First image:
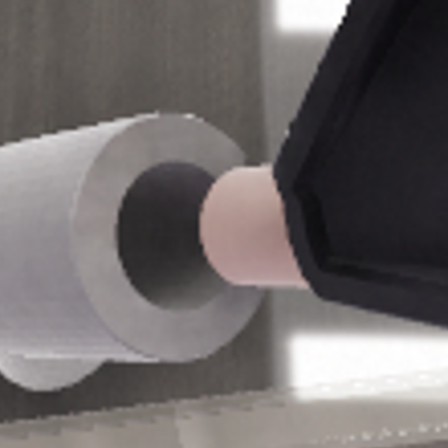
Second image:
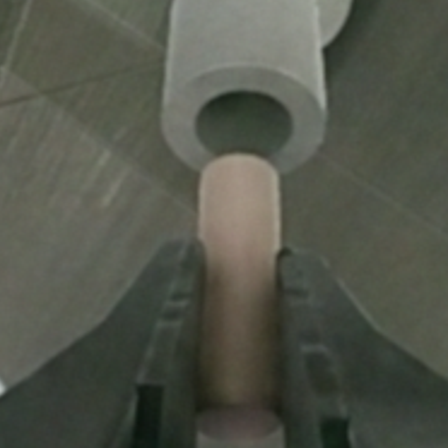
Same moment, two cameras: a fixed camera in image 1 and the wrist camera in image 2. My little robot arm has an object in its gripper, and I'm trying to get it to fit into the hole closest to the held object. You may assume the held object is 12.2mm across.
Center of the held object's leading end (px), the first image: (246, 226)
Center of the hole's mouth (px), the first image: (179, 235)
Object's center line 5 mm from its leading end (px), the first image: (278, 225)
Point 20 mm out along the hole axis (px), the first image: (296, 225)
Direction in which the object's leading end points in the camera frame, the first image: [-0.66, 0.05, 0.75]
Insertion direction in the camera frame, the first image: [-0.65, 0.09, 0.75]
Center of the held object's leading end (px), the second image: (239, 179)
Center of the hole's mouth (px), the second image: (243, 126)
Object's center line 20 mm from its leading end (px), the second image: (238, 281)
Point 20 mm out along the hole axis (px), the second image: (243, 214)
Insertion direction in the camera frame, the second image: [0.00, -0.64, 0.77]
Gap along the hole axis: 13 mm
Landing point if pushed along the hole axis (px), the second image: (240, 124)
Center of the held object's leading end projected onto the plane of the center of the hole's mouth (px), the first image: (173, 233)

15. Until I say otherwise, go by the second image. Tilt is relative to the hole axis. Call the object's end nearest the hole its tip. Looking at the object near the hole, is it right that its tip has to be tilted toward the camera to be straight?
No

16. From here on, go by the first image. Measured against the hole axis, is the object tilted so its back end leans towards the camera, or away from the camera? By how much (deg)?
0 deg
